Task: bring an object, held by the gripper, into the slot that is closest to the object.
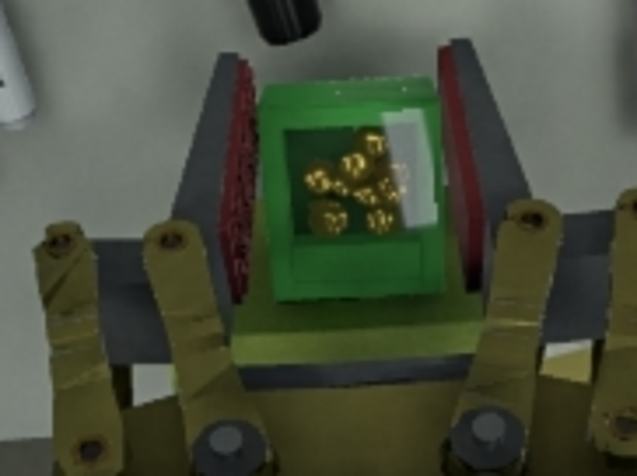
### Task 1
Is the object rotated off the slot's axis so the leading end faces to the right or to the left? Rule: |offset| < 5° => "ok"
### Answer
ok

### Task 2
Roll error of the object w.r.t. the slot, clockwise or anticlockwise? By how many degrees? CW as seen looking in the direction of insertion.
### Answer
Clockwise, 0.7°

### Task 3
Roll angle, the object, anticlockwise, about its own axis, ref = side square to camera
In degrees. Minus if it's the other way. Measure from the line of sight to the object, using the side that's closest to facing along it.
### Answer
-1.4
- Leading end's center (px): (358, 281)
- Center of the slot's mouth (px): (359, 279)
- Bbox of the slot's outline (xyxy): [273, 254, 446, 303]
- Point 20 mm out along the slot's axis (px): (354, 213)
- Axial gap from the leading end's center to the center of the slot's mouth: 0.9 mm
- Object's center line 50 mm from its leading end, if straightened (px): (345, 105)
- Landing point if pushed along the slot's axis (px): (358, 284)
